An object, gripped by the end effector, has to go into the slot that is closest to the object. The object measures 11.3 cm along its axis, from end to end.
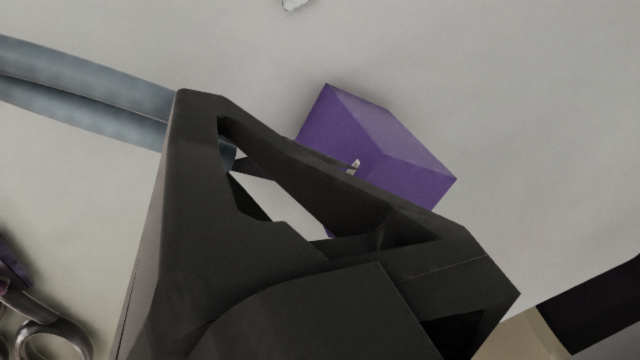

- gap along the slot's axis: 5.9 mm
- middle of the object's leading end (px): (348,183)
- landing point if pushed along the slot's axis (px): (360,186)
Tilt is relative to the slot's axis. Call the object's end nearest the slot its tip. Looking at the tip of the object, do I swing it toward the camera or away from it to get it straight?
Away
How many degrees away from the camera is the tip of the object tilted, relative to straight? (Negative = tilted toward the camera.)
-6.1°
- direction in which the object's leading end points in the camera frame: [0.85, 0.28, 0.44]
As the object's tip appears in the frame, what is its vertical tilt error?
Tip tilted down
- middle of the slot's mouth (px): (345,180)
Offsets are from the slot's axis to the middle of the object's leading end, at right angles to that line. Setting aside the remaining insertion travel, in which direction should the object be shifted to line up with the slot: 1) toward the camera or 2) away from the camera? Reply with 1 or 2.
2
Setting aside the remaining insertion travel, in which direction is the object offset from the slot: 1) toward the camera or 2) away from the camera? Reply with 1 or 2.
1
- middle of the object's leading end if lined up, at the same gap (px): (333,177)
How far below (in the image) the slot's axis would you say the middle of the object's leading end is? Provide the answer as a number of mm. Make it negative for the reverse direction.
0.6
